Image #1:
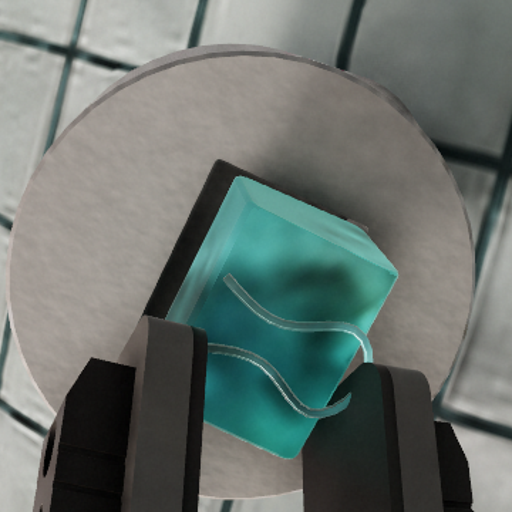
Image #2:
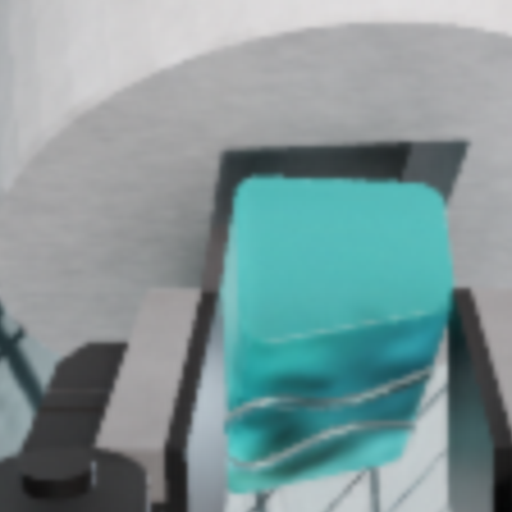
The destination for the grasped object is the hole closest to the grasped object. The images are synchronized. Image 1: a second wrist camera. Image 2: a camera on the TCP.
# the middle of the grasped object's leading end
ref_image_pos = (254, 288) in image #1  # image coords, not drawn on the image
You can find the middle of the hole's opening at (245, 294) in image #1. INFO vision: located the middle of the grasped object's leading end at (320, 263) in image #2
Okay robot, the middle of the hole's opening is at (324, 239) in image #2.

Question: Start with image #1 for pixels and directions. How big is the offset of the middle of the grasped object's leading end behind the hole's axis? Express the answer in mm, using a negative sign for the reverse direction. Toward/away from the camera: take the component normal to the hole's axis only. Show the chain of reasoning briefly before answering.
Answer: Image #1: leading end at (254, 288), hole at (245, 294)
Image #2: leading end at (320, 263), hole at (324, 239)
Let g be the gap along the axis, d the offset away from image #1's camera, and s the offset to the right in image #1
s ≈ 1.4 mm
In image #1 it looks -0.5 mm out along the axis: 0.32 g + 0.95 d - 0.02 s = -0.5
In image #2 it looks 2.4 mm out along the axis: 0.84 g - 0.48 d + 0.23 s = 2.4
Solving: g = 1.8 mm, d = -1.1 mm
Final answer: -1.1
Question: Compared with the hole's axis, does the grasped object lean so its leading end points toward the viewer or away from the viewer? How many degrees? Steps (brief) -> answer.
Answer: Leading end at (254, 288)
20 mm back along its center line: (280, 353)
If it were straight, that would be at (268, 339)
The difference has a component of 16.7 px away from the viewer
At about 7.85 px/mm, that's 16.7 / 7.85 = 2.1 mm
Its tail end leans asin(2.1 / 20) = 6° that way, so its leading end points toward the viewer
Final answer: 6° toward
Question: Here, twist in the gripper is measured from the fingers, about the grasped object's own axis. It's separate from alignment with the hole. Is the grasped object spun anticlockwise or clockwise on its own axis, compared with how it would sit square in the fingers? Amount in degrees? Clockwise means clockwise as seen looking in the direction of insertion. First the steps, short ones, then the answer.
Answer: Across its leading end, its midline runs from (211, 371) to (299, 199)
Square in the fingers, that would run from (224, 375) to (286, 195)
So it's rolled about 8° clockwise
Final answer: 8° clockwise
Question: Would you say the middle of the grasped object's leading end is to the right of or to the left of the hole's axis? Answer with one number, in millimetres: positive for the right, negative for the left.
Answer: +1.4
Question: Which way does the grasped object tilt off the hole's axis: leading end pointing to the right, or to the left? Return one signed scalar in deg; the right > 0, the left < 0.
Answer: -3
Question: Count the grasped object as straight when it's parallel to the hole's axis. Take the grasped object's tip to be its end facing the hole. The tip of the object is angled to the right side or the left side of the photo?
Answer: It is angled to the left side.
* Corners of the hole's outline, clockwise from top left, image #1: (216, 157), (370, 228), (271, 417), (122, 356)
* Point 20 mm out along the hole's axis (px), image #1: (257, 345)
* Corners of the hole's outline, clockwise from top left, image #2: (221, 149), (470, 139), (409, 314), (194, 326)
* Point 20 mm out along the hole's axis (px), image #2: (356, 414)
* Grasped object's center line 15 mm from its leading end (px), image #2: (328, 390)
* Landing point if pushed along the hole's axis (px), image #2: (317, 248)
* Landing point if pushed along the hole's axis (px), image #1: (253, 284)
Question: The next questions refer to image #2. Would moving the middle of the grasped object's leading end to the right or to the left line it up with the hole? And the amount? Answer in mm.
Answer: 0.8 mm right
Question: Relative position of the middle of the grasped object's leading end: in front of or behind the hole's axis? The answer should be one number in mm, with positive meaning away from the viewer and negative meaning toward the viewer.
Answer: +1.6
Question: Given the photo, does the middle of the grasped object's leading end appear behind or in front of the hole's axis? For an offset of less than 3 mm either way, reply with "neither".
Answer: neither
